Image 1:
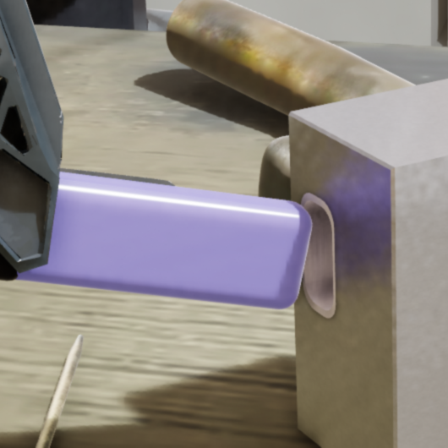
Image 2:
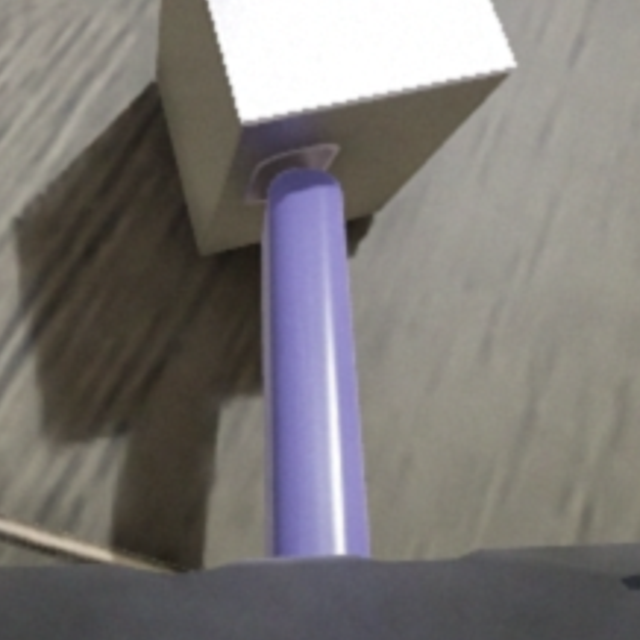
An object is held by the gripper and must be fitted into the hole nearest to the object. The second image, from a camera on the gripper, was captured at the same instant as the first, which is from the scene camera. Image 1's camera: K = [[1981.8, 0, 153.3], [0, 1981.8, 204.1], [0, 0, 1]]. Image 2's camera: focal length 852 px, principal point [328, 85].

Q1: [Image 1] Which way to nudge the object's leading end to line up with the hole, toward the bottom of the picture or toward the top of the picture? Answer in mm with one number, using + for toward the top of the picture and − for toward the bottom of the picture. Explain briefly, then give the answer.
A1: Leading end at [302, 257], hole at [318, 255]
Gap along the axis ≈ 3.9 mm
Pushed straight in, it lands at [319, 253]
Its miss has a component of 1.9 px toward the top of the picture
Scale that way ≈ 4.88 px/mm
Offset = 1.9 / 4.88 = 0.4 mm
Final answer: -0.4

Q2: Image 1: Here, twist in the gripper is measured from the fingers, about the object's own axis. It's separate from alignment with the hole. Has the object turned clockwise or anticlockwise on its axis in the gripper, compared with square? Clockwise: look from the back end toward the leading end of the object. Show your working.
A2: Across its leading end, its midline runs from [293, 304] to [312, 210]
Square in the fingers, that would run from [295, 305] to [310, 209]
So it's rolled about 7° clockwise
Final answer: Clockwise

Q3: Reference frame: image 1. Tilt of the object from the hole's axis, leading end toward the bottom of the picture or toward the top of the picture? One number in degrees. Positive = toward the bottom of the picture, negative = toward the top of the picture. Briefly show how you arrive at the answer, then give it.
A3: Leading end at [302, 257]
30 mm back along its center line: [160, 240]
If it were straight, that would be at [171, 289]
The difference has a component of 50.5 px toward the top of the picture
At about 5.01 px/mm, that's 50.5 / 5.01 = 10.1 mm
Its back end leans asin(10.1 / 30) = 20° that way, so its leading end points toward the bottom of the picture
Final answer: 20

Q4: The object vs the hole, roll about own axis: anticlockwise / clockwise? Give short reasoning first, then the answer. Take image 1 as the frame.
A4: Across its leading end, its midline runs from [293, 304] to [312, 210]
Matched to the hole, that would run from [292, 303] to [312, 211]
So it's rolled about 2° anticlockwise
Final answer: Anticlockwise

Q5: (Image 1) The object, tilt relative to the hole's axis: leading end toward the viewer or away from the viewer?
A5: Toward
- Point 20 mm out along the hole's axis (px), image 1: [231, 276]
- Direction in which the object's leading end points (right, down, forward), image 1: [0.97, 0.12, 0.21]
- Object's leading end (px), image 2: [299, 197]
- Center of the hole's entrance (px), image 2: [288, 176]
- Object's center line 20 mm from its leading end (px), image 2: [304, 318]
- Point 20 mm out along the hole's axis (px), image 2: [324, 299]
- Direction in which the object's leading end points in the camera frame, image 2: [-0.06, -0.79, 0.62]
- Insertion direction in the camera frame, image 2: [-0.29, -0.90, 0.34]
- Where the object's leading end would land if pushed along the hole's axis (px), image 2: [292, 174]
